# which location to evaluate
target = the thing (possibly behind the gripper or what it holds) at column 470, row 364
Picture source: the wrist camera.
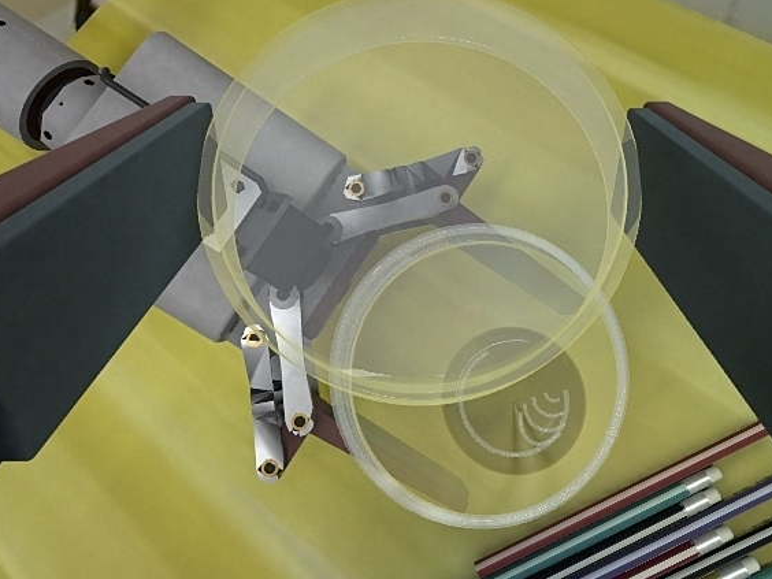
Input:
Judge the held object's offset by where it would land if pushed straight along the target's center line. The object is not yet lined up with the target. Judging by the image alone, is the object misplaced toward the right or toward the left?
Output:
Toward the left

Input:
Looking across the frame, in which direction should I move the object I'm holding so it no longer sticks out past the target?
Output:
To the right.

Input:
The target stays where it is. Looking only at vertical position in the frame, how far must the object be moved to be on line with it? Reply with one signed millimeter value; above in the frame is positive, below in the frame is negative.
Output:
-26.1 mm

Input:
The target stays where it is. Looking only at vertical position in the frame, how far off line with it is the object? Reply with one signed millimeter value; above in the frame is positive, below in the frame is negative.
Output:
+26.1 mm

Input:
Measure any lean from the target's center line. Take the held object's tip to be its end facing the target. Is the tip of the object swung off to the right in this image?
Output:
No.
